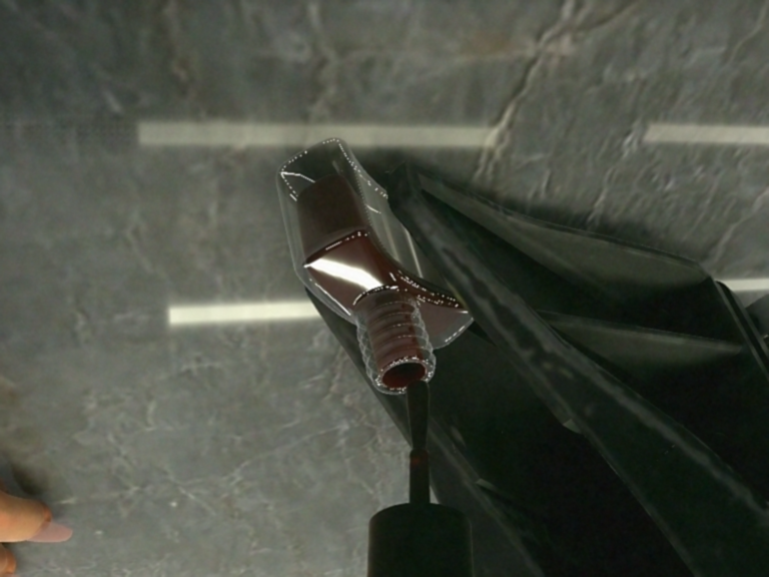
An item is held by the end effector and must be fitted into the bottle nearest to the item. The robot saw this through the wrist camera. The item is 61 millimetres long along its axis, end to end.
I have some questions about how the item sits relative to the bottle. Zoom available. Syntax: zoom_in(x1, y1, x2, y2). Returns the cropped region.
zoom_in(280, 317, 540, 577)
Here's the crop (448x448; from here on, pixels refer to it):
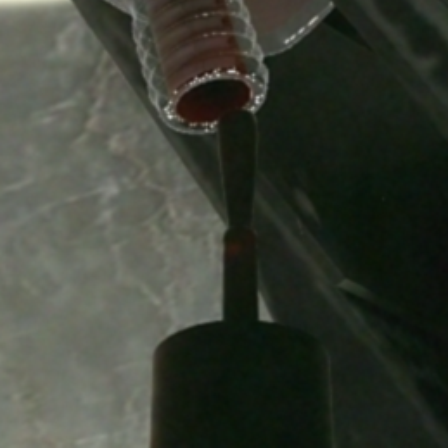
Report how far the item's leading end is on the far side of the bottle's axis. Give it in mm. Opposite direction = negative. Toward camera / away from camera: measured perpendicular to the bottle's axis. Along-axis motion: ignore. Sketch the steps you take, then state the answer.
Leading end at [237, 115], bottle at [213, 101]
Gap along the axis ≈ 2.2 mm
Pushed straight in, it lands at [232, 96]
Its miss has a component of 0.3 px towards the camera
Scale that way ≈ 5.52 px/mm
Offset = 0.3 / 5.52 = 0.1 mm
=> -0.1
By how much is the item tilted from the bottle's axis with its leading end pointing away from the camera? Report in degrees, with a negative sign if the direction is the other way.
3
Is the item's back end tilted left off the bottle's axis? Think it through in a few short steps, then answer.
Leading end at [237, 115]
30 mm back along its center line: [239, 416]
If it were straight, that would be at [316, 411]
The difference has a component of 76.2 px left
At about 12.02 px/mm, that's 76.2 / 12.02 = 6.3 mm
Its back end leans asin(6.3 / 30) = 12° that way, so its leading end points right
=> yes
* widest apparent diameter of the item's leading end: 40 px
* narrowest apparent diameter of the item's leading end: 22 px
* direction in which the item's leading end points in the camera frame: [0.02, -0.76, 0.65]
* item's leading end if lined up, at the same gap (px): [218, 120]
